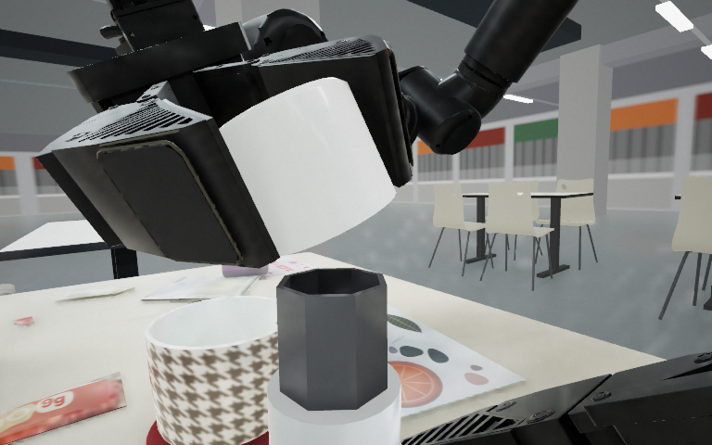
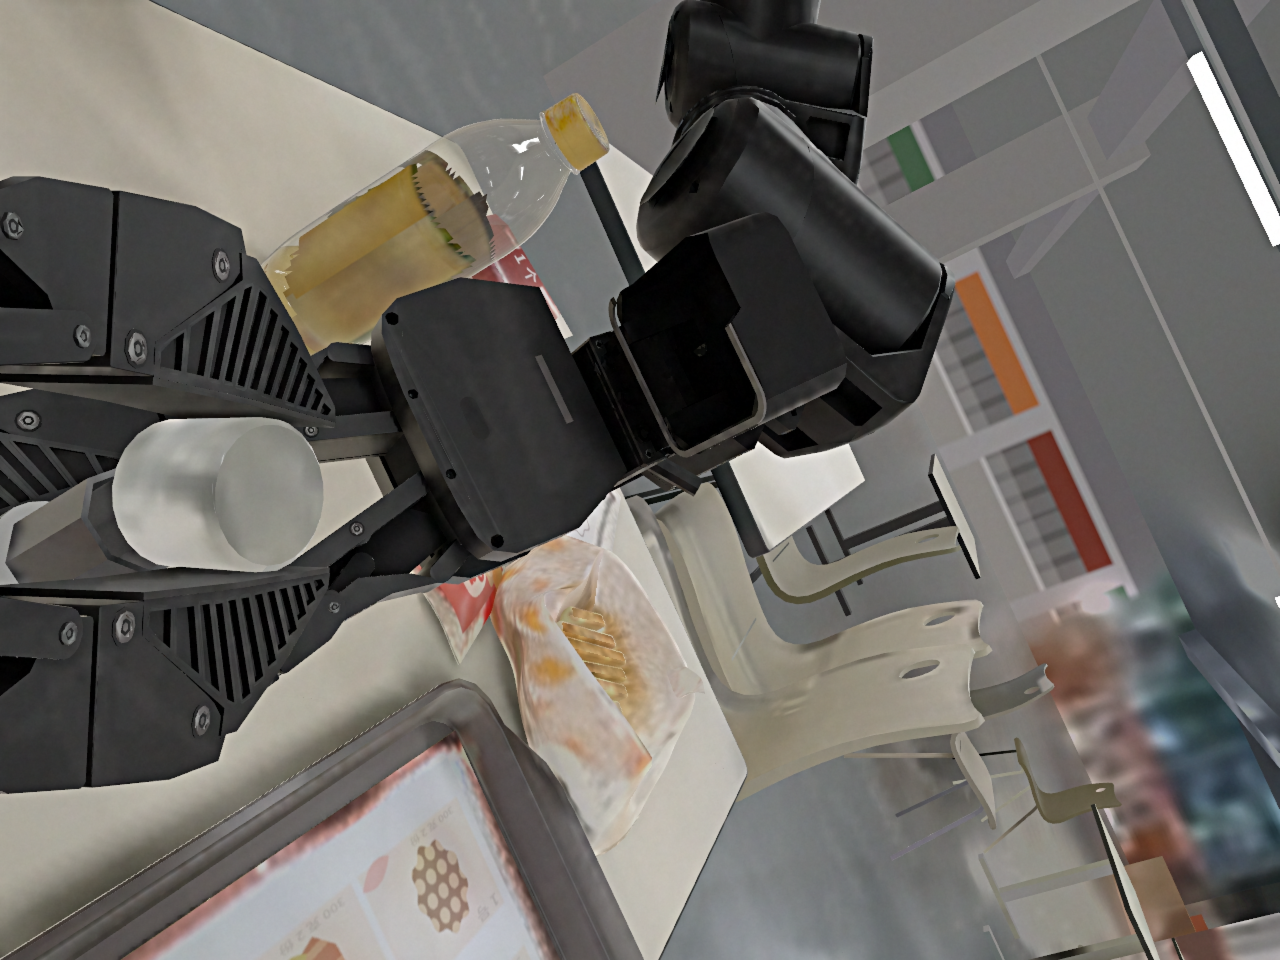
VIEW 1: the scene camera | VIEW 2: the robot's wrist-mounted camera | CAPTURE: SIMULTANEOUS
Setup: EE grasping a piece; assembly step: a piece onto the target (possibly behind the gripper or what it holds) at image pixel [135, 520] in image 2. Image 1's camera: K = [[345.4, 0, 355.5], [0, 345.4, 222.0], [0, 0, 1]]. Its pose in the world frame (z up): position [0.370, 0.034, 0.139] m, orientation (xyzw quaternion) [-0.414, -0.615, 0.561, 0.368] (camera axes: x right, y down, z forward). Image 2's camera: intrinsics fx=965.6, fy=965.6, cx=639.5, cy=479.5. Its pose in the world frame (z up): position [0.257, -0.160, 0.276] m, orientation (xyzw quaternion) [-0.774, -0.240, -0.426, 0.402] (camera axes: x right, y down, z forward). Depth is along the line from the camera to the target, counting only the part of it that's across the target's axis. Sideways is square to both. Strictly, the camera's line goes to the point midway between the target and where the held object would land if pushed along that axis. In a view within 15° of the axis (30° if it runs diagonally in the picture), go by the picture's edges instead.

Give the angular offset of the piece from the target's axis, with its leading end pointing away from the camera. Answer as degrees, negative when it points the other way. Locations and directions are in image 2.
15
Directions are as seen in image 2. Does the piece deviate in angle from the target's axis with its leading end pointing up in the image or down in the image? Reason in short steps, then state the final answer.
Leading end at [179, 492]
20 mm back along its center line: [251, 494]
If it were straight, that would be at [250, 451]
The difference has a component of 37.5 px down in the image
At about 5.18 px/mm, that's 37.5 / 5.18 = 7.2 mm
Its tail end leans asin(7.2 / 20) = 21° that way, so its leading end points up in the image
=> Up
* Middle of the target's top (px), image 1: [332, 280]
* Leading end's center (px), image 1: [332, 220]
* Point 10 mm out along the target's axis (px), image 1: [331, 235]
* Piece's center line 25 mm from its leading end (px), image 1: [278, 112]
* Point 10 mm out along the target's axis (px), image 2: [168, 500]
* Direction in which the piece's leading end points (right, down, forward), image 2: [-0.90, -0.01, 0.43]
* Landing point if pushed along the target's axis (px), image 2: [134, 519]
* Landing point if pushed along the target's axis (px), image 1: [333, 279]
